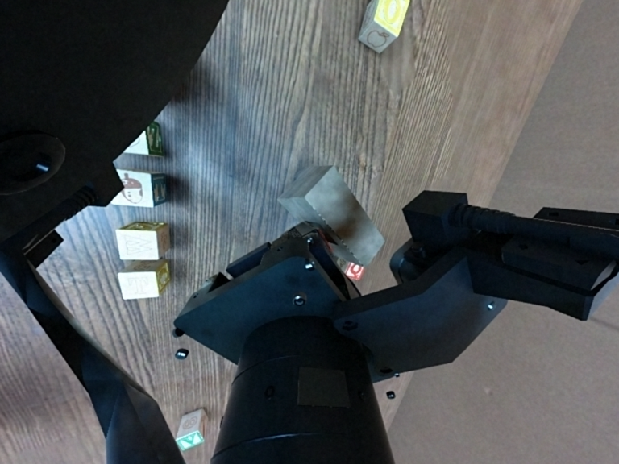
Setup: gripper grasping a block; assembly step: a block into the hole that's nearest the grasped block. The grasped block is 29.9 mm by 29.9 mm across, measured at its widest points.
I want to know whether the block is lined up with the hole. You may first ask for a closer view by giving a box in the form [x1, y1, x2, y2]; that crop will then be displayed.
[280, 180, 380, 280]
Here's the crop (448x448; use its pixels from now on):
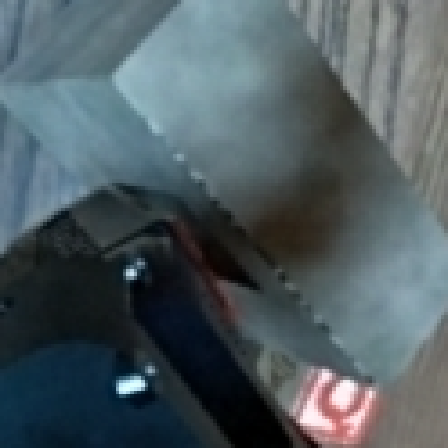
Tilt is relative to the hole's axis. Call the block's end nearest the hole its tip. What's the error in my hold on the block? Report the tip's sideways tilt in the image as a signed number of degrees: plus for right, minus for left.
7°
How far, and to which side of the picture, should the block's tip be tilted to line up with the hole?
7° to the left
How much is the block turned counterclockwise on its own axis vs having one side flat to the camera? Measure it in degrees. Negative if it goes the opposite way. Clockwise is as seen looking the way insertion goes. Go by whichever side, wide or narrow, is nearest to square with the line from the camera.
-35
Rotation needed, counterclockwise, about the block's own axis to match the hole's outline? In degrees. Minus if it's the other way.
7
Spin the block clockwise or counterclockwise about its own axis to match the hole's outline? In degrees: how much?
counterclockwise, 7°
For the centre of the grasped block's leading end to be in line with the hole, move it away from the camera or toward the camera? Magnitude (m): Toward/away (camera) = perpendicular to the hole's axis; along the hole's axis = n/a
Can't tell exactly from this view: probably between 0.0010 m away and 0.0140 m away. A closer look or another angle would help.
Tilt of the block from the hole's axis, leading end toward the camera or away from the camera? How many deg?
away, 1°
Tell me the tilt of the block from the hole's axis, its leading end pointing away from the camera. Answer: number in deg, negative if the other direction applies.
1
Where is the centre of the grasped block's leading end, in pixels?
(171, 247)
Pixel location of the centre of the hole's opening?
(182, 235)
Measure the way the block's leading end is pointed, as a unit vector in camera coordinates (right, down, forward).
[0.73, -0.65, 0.23]
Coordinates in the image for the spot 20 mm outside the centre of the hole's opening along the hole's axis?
(123, 304)
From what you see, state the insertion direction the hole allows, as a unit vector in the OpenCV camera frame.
[0.63, -0.74, 0.23]
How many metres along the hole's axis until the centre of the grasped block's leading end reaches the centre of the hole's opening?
0.0047 m
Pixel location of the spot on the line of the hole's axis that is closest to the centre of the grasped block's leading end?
(168, 251)
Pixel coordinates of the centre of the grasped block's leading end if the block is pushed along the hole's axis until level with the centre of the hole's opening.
(185, 231)
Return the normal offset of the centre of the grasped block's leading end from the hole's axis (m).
0.0038 m
